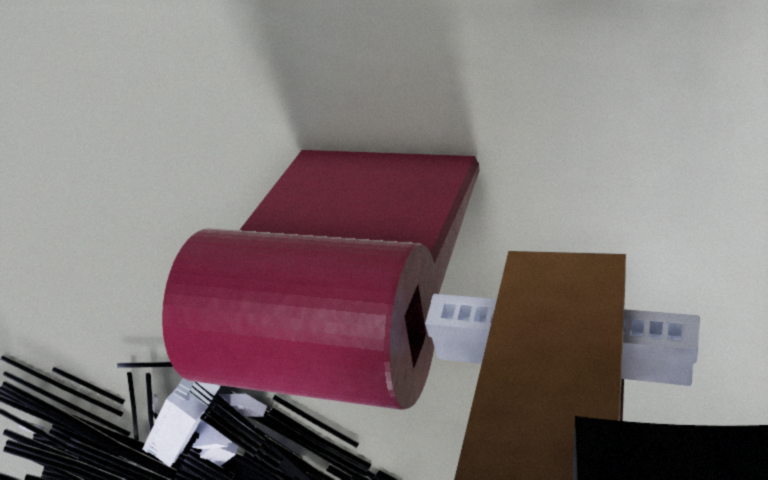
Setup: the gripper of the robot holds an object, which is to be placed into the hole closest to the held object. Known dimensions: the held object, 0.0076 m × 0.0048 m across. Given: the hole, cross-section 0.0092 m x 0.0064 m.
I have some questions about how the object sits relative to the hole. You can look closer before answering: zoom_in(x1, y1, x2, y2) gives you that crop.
zoom_in(400, 130, 750, 480)
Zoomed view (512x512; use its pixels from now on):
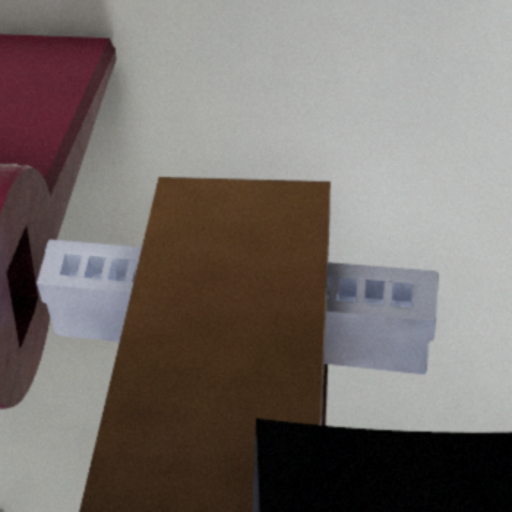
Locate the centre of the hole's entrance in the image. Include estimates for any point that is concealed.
(23, 287)
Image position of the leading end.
(48, 287)
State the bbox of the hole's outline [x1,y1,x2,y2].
[6, 223, 38, 350]
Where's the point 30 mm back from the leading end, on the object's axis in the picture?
(419, 322)
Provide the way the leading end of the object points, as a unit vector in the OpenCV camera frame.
[-0.94, -0.06, 0.33]
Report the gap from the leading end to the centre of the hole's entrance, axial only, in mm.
2.8 mm
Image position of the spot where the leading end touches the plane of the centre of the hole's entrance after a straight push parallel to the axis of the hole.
(17, 284)
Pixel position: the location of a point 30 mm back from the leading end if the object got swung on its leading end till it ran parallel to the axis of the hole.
(419, 325)
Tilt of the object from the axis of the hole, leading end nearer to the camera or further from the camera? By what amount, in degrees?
0°
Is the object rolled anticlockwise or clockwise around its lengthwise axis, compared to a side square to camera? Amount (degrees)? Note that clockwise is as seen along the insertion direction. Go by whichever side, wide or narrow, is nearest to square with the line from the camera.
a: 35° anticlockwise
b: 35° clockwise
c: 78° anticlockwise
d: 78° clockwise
b
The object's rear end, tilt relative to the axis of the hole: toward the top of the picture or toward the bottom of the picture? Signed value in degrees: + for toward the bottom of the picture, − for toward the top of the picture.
0
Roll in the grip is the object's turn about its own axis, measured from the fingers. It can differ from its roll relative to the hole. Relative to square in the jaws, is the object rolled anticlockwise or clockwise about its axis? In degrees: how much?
anticlockwise, 10°
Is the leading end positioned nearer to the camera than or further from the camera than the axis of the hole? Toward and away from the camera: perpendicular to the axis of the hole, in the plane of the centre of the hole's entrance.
nearer
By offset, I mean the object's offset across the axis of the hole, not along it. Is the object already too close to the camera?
Yes
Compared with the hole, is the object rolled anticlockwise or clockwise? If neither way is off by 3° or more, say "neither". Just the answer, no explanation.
anticlockwise
